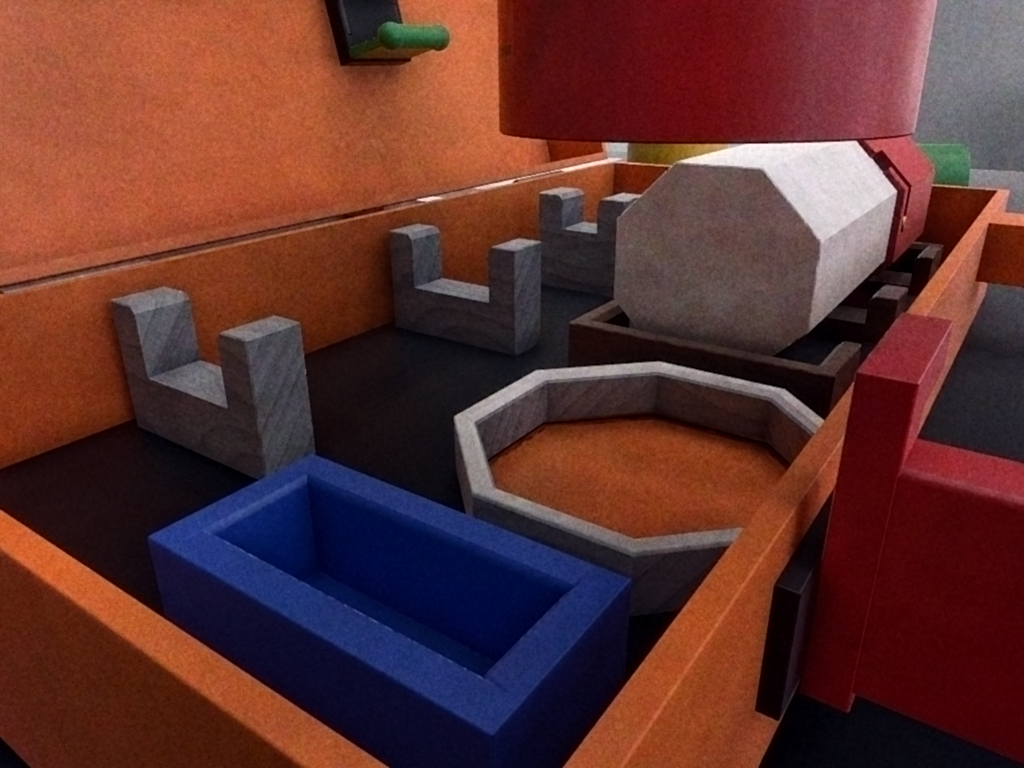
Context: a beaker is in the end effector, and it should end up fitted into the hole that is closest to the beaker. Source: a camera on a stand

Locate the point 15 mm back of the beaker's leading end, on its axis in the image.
x=703, y=15
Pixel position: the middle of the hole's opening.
x=650, y=433
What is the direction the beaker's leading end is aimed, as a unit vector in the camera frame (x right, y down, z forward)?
[0.01, 0.93, 0.36]
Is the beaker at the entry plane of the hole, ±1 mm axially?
no
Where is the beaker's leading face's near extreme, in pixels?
x=698, y=146
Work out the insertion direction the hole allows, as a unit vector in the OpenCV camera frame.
[0.01, 0.92, 0.39]
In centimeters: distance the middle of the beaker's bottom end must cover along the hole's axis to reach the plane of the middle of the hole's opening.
5.08 cm
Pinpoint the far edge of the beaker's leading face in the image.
x=693, y=123
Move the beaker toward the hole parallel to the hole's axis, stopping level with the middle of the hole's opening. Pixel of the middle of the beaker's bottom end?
x=669, y=448
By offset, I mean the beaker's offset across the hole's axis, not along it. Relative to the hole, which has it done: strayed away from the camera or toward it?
toward
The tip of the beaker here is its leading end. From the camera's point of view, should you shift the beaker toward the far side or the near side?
The far side
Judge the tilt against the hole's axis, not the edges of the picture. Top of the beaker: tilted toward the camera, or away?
Away
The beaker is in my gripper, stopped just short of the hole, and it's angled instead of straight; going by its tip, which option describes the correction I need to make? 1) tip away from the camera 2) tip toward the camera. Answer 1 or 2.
1
